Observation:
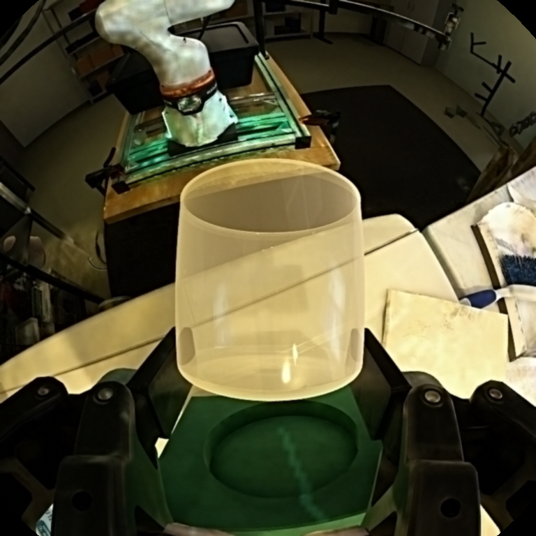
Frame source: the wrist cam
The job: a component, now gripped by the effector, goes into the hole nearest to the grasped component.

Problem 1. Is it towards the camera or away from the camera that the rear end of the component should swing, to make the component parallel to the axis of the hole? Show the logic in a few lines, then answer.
If it were straight, the component would be seen about 66° from end-on
It's seen about 74° from end-on
Its rear end leans 74 - 66 = 8° away from the camera, so its leading end points towards the camera
Final answer: towards
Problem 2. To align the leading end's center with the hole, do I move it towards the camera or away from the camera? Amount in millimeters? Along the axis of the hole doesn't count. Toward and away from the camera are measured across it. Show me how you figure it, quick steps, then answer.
Leading end at (269, 370), hole at (280, 438)
Gap along the axis ≈ 38.7 mm
Pushed straight in, it lands at (281, 450)
Its miss has a component of 12.5 px towards the camera
Scale that way ≈ 1.47 px/mm
Offset = 12.5 / 1.47 = 8.5 mm
Final answer: away, 8.5 mm
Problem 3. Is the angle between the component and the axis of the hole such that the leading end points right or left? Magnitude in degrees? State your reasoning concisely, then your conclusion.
Leading end at (269, 370)
50 mm back along its center line: (270, 227)
If it were straight, that would be at (250, 223)
The difference has a component of 19.8 px right
At about 2.94 px/mm, that's 19.8 / 2.94 = 6.7 mm
Its rear end leans asin(6.7 / 50) = 8° that way, so its leading end points left
Final answer: left, 8 degrees
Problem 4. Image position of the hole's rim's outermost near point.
(289, 497)
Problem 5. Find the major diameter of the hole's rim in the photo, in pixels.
157 px
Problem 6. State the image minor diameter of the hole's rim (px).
97 px
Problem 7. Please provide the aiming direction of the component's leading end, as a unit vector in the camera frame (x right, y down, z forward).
[0.00, 0.99, -0.15]
